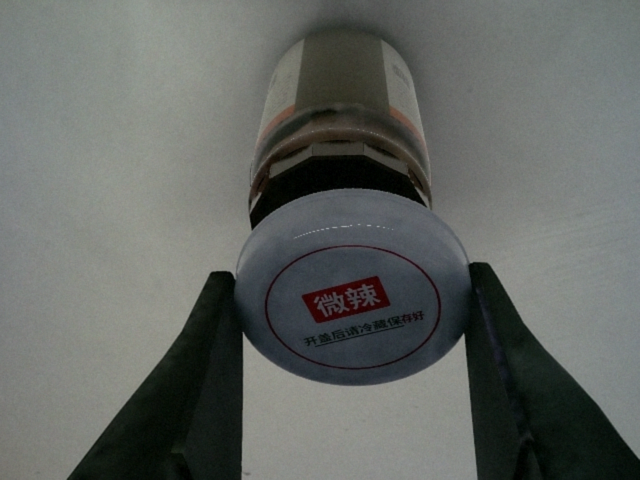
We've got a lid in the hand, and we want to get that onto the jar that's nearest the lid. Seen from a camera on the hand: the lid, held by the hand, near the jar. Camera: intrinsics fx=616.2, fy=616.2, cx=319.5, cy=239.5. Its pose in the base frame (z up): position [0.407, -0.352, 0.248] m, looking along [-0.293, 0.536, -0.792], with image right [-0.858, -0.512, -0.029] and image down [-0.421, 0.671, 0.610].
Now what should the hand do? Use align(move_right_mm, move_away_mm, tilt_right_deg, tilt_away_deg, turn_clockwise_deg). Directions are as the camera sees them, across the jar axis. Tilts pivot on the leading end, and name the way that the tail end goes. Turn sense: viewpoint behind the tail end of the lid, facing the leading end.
align(-3.4, 2.5, 1, -1, 0)

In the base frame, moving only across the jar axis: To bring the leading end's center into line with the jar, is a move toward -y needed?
No

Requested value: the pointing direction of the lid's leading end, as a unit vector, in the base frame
[0.00, -0.03, -1.00]

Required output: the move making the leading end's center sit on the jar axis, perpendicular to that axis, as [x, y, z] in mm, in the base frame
[1.5, 4.0, 0.0]

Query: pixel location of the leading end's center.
[352, 283]

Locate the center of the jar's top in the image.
[339, 233]

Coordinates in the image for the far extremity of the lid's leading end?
[352, 359]

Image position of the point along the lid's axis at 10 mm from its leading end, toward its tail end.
[352, 310]

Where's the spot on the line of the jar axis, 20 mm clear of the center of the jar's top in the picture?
[339, 275]

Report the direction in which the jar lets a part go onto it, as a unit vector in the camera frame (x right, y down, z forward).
[0.03, -0.61, 0.79]

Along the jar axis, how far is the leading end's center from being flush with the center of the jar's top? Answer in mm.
26.2 mm

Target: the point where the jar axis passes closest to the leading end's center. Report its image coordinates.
[339, 290]

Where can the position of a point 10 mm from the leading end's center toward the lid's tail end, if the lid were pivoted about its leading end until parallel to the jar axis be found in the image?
[352, 309]

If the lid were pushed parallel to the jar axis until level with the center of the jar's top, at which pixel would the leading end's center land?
[351, 226]
